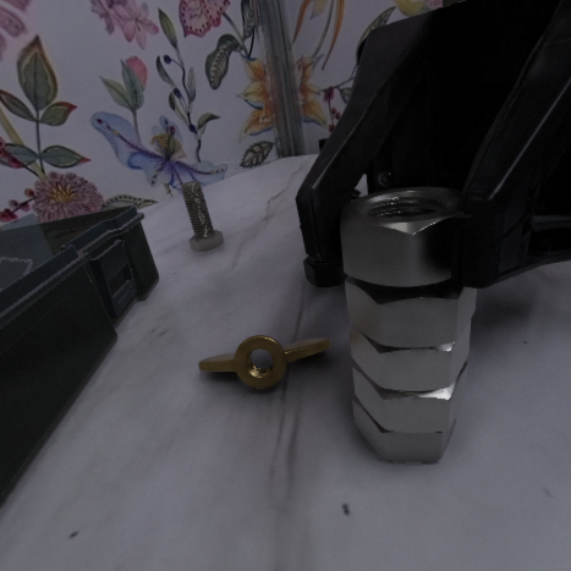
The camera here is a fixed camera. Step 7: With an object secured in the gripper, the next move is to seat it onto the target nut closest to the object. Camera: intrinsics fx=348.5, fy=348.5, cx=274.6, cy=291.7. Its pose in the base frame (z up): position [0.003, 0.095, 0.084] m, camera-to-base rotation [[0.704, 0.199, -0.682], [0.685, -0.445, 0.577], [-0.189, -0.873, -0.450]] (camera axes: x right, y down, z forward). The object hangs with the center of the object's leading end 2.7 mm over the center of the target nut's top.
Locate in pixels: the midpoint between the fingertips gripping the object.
(382,235)
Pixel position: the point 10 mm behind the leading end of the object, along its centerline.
(403,213)
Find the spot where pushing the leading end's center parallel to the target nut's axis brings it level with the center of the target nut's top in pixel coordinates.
(404,272)
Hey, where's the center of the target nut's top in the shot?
(408,269)
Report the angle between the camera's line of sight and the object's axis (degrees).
65.1
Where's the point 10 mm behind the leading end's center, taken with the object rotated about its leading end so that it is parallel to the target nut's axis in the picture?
(402,213)
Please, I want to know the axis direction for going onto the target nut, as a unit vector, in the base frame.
[0.00, 0.00, -1.00]
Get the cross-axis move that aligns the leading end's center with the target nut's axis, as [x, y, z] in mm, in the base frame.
[0.2, 1.6, 0.0]
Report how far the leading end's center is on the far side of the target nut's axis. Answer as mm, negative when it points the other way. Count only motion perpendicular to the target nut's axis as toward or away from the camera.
-1
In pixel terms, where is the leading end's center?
(403,260)
